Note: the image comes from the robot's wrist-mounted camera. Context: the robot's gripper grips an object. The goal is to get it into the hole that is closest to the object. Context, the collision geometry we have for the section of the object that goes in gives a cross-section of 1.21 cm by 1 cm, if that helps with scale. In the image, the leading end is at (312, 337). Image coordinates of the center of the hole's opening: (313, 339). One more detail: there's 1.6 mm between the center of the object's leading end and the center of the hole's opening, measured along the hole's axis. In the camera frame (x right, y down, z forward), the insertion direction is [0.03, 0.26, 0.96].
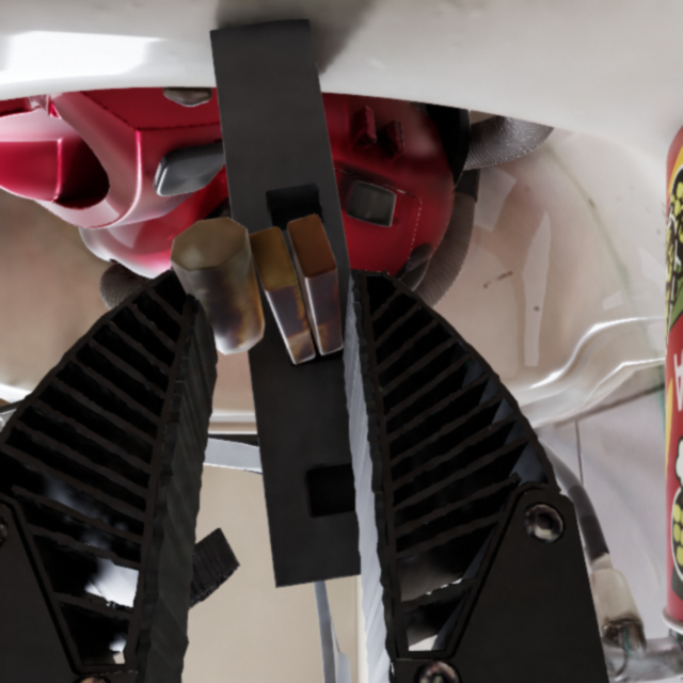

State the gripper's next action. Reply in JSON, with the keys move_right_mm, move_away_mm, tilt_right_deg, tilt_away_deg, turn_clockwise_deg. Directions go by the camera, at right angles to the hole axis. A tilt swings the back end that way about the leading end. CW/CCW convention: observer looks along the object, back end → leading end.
{"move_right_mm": 0.3, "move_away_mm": 0.1, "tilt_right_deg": -1, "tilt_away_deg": 1, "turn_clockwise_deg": 10}
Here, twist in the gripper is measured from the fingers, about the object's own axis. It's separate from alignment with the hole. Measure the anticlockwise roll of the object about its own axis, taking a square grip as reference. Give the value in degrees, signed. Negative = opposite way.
18
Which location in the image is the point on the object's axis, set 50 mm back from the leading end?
(294, 258)
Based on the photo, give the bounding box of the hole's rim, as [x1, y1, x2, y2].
[282, 312, 345, 366]
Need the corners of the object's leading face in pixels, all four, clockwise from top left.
(280, 326), (329, 310), (343, 349), (293, 366)
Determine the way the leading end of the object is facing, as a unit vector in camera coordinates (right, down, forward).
[0.01, 0.25, 0.97]
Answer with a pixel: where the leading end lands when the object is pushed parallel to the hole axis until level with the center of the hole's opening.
(312, 339)
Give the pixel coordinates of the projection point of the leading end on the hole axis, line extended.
(313, 337)
